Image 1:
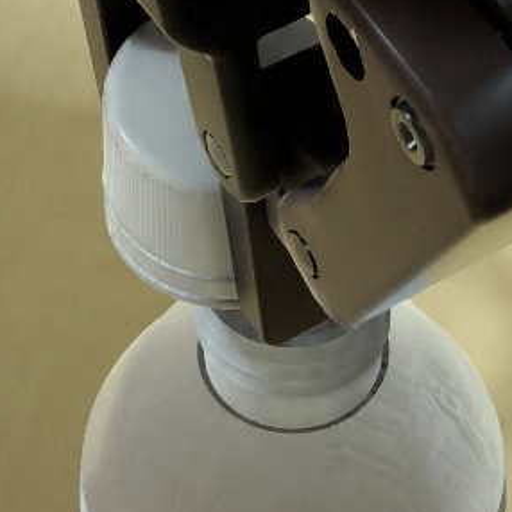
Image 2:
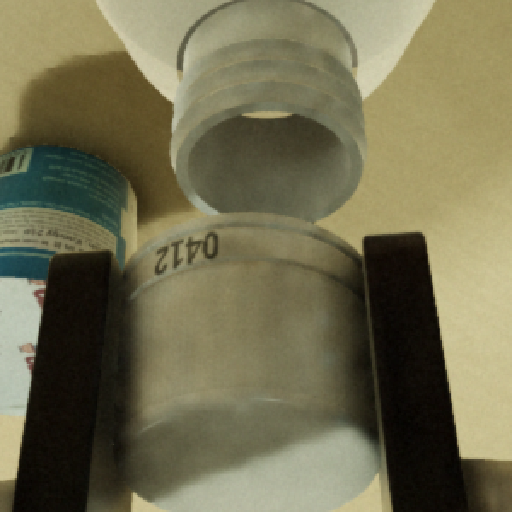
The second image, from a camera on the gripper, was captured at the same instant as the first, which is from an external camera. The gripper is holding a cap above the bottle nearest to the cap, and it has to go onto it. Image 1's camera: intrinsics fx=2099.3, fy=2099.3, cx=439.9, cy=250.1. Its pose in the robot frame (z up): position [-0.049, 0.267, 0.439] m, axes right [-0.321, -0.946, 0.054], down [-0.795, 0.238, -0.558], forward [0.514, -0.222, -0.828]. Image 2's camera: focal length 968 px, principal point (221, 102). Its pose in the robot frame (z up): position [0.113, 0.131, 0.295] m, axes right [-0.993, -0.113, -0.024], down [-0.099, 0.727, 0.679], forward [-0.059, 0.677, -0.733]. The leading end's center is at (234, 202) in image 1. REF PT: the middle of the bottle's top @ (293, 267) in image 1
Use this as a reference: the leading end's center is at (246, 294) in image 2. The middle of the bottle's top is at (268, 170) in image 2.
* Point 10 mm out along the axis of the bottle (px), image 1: (292, 224)
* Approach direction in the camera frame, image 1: [-0.05, 0.56, 0.83]
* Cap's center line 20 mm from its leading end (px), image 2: (246, 442)
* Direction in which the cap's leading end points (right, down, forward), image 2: [0.02, -0.68, 0.73]
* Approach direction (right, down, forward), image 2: [0.02, -0.68, 0.73]
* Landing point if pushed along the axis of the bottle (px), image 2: (246, 203)
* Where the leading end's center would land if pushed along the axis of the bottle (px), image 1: (237, 268)

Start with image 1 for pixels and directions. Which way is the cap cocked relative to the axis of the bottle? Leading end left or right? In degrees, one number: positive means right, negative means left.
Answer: -0.1

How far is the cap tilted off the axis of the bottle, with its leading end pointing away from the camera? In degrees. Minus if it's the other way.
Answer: 0.4
